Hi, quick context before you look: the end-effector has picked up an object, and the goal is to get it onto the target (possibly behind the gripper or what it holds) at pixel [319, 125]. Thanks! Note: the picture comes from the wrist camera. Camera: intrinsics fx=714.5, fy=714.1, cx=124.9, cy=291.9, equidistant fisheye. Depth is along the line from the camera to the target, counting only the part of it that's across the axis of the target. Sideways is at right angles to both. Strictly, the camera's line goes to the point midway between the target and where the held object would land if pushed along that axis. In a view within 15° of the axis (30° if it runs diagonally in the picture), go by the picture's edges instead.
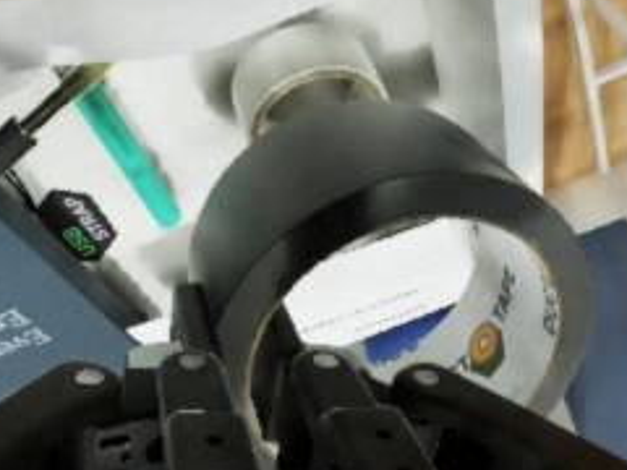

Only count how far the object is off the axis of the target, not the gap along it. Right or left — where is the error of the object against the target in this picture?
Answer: Left
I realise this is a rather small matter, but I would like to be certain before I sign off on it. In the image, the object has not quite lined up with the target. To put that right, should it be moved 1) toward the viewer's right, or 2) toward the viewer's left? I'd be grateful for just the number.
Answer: 1
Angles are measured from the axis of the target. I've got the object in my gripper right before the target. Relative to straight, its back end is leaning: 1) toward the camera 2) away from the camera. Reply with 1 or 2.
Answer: 1
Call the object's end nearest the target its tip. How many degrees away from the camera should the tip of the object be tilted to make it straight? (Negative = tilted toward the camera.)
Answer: -24°
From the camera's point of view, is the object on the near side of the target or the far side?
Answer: The far side.
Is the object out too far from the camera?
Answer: Yes
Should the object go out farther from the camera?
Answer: No
